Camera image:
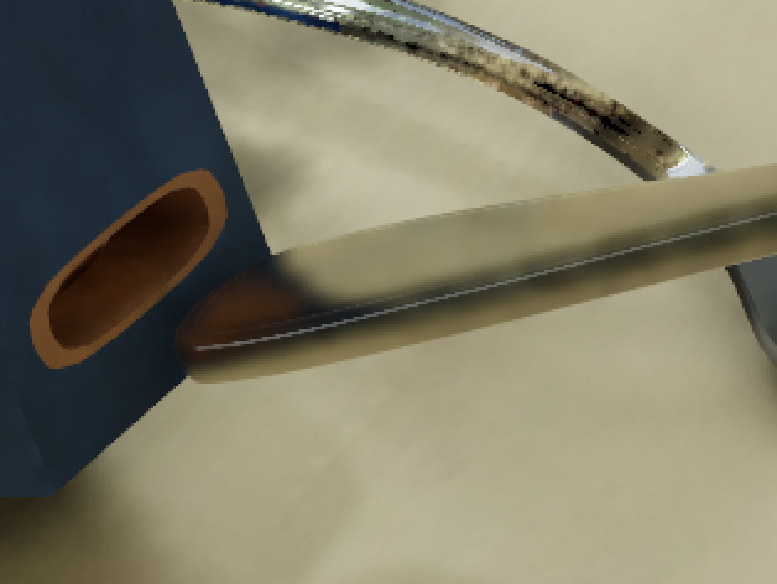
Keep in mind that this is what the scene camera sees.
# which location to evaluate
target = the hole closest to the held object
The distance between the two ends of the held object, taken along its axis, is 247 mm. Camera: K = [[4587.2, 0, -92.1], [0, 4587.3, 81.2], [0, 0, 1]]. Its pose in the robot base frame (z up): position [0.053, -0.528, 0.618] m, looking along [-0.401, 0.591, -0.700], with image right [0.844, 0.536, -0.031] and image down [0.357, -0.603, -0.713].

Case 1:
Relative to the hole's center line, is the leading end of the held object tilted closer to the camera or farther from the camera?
Closer
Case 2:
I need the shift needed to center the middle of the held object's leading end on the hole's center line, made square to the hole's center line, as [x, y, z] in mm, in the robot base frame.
[-4.3, -1.2, 7.2]
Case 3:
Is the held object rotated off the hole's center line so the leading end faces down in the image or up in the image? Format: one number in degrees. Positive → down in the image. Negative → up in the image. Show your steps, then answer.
Leading end at (198, 326)
50 mm back along its center line: (634, 235)
If it were straight, that would be at (625, 311)
The difference has a component of 75.5 px up in the image
At about 11.35 px/mm, that's 75.5 / 11.35 = 6.7 mm
Its tail end leans asin(6.7 / 50) = 8° that way, so its leading end points down in the image
Answer: 8
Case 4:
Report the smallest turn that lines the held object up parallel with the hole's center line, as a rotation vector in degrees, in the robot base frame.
[4, 4, -6]
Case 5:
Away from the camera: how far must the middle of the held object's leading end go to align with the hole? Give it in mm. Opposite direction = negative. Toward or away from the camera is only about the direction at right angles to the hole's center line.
-6.0
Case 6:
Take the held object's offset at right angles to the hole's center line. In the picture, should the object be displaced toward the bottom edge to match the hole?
No
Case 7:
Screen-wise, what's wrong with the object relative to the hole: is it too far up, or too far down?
It's too far down on the screen.
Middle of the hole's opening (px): (130, 267)
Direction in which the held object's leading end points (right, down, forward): [-0.73, 0.20, 0.66]
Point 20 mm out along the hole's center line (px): (291, 259)
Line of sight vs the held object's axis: 52 deg
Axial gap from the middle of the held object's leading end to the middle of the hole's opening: 3.0 mm
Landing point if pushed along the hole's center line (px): (175, 327)
